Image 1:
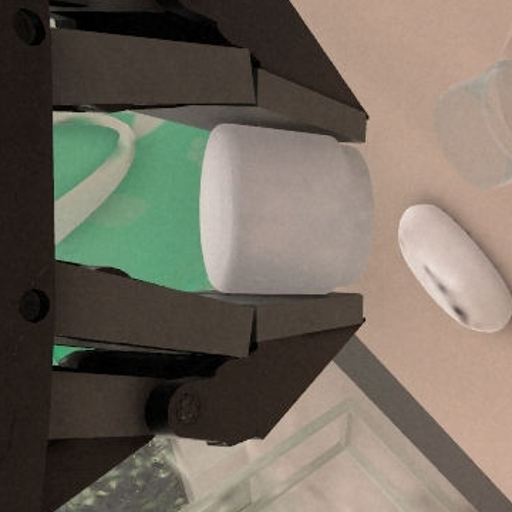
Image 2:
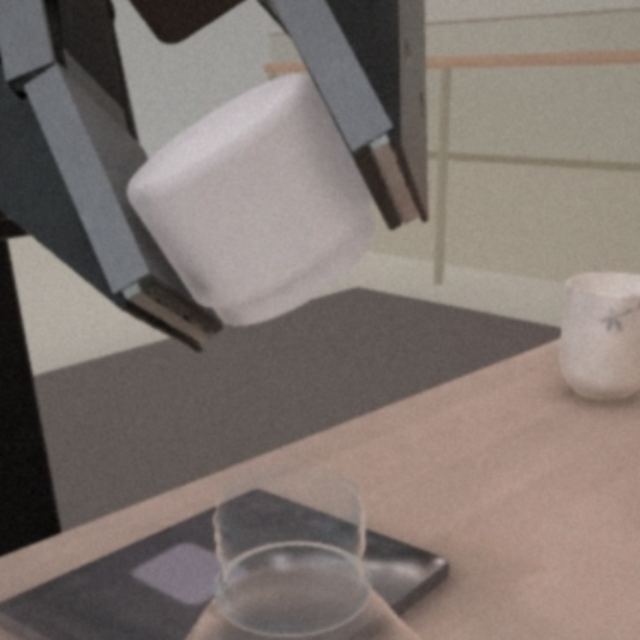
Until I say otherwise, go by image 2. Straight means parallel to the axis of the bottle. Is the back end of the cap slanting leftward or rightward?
It slants leftward.
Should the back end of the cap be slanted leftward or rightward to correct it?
It should be slanted rightward.
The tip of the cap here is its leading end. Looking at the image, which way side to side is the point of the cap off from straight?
Right
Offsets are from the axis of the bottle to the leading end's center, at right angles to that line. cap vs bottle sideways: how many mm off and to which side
2.9 mm, right
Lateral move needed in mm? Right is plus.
-2.9 mm
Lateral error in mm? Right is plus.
2.9 mm
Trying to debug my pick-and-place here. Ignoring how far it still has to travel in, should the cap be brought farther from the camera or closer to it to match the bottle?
Closer
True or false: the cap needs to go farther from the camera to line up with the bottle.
False
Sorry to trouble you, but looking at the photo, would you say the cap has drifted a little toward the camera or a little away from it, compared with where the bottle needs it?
away
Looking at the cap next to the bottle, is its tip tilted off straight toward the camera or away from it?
Its tip is tilted off away from the camera.
